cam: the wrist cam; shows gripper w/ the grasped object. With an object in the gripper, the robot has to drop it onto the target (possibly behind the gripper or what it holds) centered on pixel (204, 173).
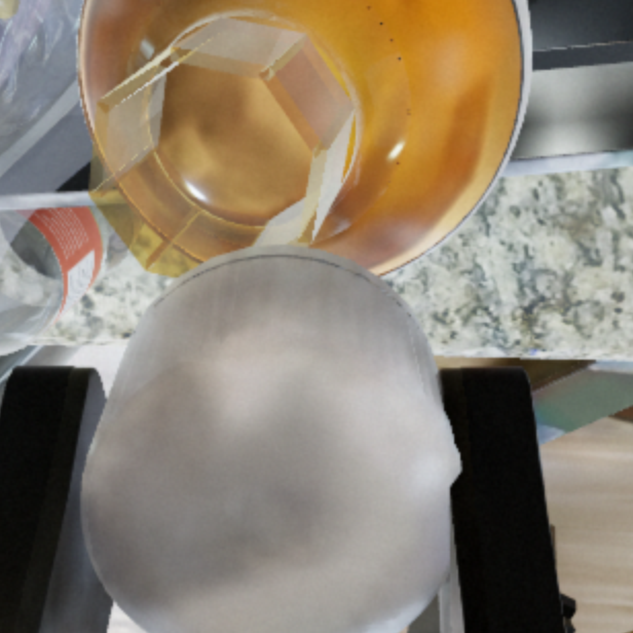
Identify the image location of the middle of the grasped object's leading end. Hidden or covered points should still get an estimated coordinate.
(277,395)
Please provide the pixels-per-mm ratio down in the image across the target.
9.6
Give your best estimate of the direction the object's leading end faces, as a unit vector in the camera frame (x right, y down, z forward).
[0.02, -0.37, 0.93]
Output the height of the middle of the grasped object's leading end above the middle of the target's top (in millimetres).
12.9 mm
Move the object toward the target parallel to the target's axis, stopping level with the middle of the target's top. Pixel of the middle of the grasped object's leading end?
(302,343)
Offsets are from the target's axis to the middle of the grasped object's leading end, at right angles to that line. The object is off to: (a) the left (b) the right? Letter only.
b
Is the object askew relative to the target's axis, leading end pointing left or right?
left
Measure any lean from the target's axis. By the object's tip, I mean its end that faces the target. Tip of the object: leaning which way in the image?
Left
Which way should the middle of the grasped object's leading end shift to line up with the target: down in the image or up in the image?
up
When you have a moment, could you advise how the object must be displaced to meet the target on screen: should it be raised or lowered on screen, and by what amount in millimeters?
Raised, 17.9 mm
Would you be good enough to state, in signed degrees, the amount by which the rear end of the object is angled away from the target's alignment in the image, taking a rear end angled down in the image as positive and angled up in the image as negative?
-2°
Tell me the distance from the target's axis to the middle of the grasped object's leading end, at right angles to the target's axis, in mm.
20.5 mm
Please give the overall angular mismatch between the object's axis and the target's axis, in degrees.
10°
